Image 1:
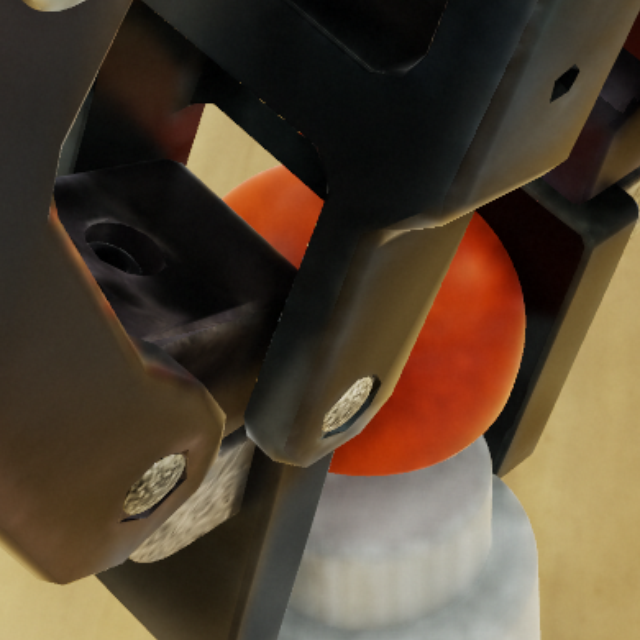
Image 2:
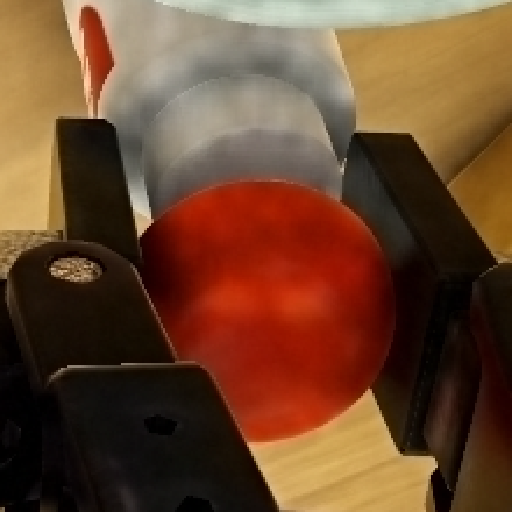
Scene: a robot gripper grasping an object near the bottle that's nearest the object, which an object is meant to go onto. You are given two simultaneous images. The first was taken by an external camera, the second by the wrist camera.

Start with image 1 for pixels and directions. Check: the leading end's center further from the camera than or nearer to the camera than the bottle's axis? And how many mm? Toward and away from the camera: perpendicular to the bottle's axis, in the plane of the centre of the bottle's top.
4 mm further

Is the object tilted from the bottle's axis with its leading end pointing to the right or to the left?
Left

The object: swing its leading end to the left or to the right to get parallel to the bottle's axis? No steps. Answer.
Right

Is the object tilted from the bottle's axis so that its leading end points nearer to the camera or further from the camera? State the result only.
Further
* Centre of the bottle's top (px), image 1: [368, 461]
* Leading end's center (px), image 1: [344, 336]
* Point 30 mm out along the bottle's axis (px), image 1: [354, 190]
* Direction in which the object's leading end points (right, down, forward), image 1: [-0.22, 0.61, 0.76]
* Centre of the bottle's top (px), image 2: [247, 204]
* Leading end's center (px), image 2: [249, 299]
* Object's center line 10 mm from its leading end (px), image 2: [265, 348]
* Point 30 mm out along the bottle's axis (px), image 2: [304, 405]
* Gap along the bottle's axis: 12 mm
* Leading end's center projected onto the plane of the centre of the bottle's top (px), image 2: [230, 227]
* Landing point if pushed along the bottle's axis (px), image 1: [350, 434]

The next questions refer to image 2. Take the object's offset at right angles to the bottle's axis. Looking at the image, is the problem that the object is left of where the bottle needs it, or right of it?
It's left of it.

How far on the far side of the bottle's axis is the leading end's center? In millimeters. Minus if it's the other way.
3
